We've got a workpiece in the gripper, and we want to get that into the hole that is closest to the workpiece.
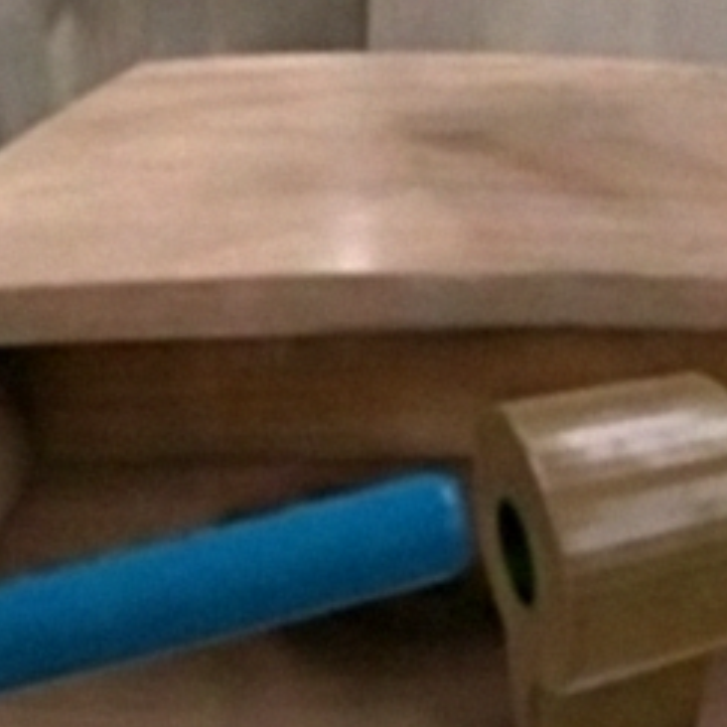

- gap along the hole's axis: 9.2 mm
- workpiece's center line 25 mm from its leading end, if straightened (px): [294, 551]
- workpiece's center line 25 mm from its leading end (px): [296, 560]
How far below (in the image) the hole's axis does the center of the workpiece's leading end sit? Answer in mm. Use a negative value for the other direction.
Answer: -6.8
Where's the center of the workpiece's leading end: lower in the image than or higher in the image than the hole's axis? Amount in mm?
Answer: 6.8 mm higher
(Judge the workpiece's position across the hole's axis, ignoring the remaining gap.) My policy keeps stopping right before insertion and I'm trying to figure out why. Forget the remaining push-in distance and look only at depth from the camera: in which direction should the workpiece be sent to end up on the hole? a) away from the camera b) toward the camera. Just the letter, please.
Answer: a
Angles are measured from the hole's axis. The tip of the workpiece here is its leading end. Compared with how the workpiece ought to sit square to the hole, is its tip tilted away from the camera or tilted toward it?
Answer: Toward it
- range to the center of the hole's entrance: 14.5 cm
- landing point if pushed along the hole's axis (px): [523, 504]
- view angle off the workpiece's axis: 81.7°
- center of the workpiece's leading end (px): [464, 516]
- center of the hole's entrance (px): [515, 552]
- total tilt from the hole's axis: 4.7°
